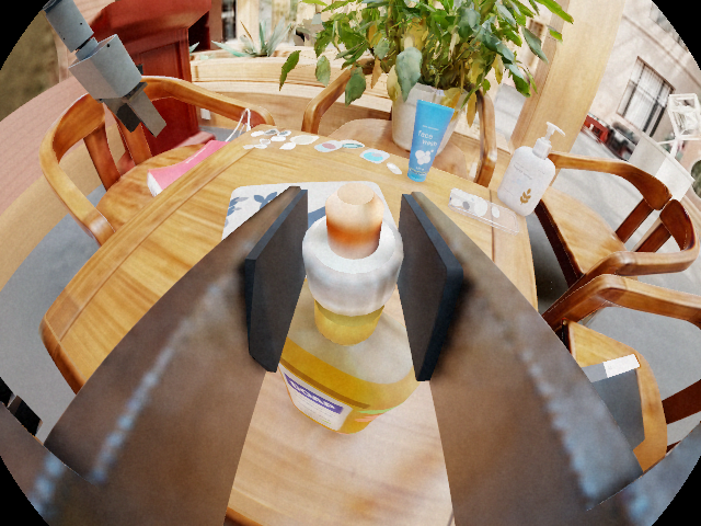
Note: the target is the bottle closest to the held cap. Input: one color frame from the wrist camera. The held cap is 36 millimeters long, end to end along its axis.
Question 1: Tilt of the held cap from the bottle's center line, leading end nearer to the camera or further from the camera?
Further
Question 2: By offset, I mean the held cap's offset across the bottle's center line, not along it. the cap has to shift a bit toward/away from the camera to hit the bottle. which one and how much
toward, 5 mm
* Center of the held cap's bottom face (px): (351, 276)
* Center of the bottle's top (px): (350, 294)
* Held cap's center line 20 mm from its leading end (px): (353, 237)
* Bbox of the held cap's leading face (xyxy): [308, 243, 395, 315]
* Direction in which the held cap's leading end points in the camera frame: [-0.02, 0.62, 0.79]
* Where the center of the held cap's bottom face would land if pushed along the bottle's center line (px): (350, 282)
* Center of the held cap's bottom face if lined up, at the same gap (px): (351, 288)
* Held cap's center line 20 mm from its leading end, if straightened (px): (359, 235)
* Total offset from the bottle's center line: 5 mm
